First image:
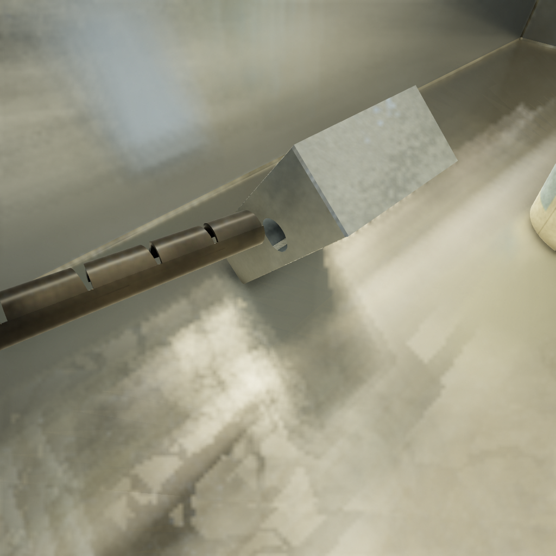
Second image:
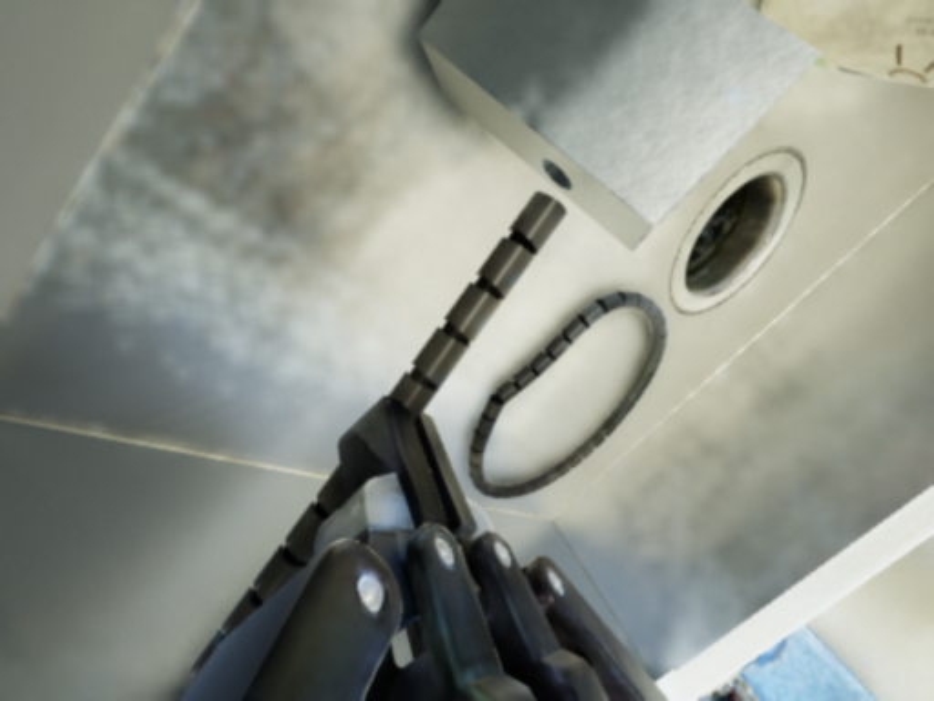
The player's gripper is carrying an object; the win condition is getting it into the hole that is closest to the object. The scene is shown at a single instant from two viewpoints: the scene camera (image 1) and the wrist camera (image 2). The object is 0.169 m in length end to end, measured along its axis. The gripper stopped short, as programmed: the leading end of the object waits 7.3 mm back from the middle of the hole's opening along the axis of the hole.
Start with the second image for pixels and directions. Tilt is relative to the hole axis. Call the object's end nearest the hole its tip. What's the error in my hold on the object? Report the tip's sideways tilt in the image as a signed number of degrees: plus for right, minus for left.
-5.7°

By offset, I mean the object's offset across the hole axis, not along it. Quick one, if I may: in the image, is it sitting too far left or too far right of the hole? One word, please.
right

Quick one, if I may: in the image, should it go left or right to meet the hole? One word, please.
left

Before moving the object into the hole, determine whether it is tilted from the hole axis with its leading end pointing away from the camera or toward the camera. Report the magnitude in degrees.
away, 9.7°

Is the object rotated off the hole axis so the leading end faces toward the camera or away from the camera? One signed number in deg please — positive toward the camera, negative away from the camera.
-9.7

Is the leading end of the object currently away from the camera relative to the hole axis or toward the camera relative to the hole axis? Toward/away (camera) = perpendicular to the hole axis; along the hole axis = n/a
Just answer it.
toward
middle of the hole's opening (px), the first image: (274, 235)
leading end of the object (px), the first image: (253, 227)
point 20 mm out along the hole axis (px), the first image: (222, 267)
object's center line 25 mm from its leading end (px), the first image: (174, 256)
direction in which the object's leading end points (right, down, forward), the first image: [0.75, -0.37, 0.54]
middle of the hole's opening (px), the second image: (556, 174)
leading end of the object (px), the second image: (552, 200)
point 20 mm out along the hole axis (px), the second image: (509, 228)
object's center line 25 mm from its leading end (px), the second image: (499, 273)
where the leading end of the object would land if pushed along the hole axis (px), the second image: (571, 179)
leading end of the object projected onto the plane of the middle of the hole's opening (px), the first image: (273, 215)

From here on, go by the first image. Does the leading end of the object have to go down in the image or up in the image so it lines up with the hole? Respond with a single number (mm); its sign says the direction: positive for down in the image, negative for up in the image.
5.4
